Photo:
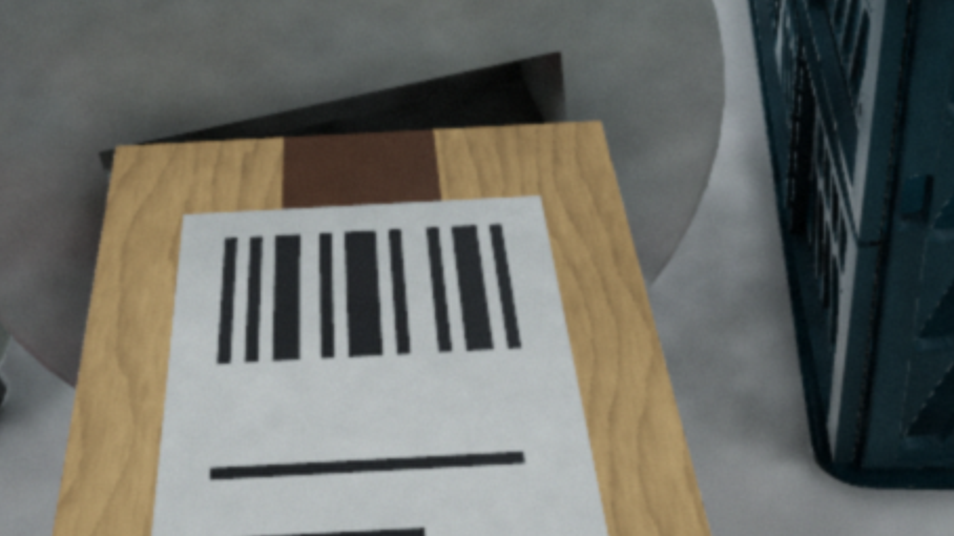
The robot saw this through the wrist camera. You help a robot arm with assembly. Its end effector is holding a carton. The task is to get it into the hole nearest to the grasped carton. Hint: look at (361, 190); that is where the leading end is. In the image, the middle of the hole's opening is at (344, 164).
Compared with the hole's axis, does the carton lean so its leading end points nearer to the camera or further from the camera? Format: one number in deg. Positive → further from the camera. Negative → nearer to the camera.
-7
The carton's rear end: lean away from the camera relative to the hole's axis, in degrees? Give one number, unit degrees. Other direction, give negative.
7
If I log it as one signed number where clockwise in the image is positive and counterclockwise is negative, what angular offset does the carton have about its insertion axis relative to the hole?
6°
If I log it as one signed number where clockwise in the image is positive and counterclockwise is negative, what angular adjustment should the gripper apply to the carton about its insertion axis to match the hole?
-6°
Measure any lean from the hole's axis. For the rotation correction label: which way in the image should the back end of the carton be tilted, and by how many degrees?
Right, 8°
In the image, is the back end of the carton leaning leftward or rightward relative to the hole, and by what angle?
Leftward, 8°
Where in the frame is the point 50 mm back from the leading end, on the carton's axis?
(372, 412)
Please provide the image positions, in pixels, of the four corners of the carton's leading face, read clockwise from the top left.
(115, 145), (601, 119), (589, 232), (139, 255)
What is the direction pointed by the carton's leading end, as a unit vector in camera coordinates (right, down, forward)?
[-0.03, -0.65, 0.76]
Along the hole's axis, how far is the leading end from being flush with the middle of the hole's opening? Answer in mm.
9 mm
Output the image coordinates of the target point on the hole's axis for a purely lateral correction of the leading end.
(350, 190)
